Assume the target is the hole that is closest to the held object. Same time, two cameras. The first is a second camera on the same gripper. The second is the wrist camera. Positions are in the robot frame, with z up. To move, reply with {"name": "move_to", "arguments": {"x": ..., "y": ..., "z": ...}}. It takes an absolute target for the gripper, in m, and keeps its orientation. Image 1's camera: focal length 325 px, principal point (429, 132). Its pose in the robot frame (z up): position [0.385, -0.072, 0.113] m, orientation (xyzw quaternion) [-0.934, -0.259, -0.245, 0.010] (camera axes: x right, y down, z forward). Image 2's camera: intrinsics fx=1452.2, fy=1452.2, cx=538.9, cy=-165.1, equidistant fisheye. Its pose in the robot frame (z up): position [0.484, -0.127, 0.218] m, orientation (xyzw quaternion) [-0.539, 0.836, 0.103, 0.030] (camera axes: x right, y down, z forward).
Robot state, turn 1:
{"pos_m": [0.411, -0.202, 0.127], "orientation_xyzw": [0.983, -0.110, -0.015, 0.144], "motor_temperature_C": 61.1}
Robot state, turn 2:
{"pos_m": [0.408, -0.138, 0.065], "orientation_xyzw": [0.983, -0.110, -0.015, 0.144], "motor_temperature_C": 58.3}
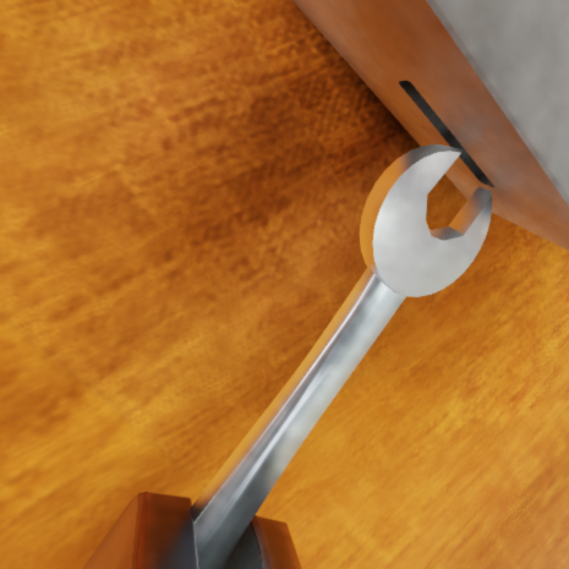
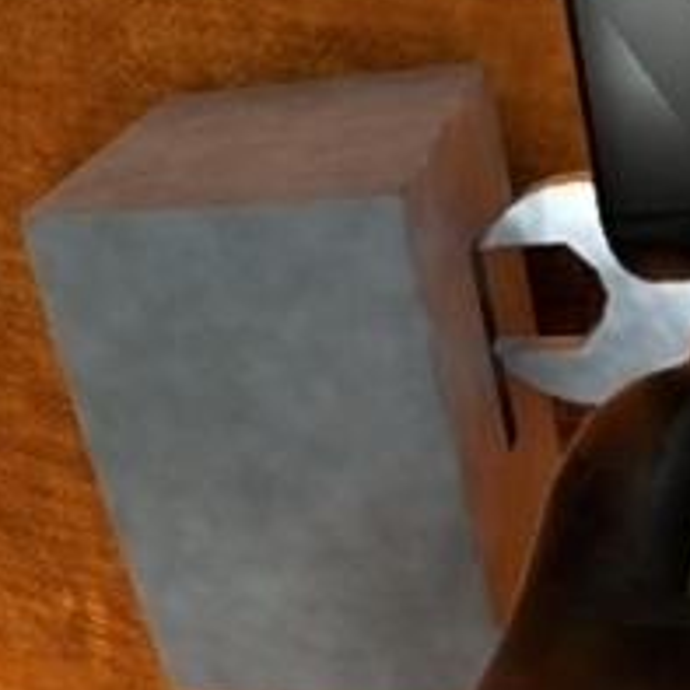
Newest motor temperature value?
58.3 C
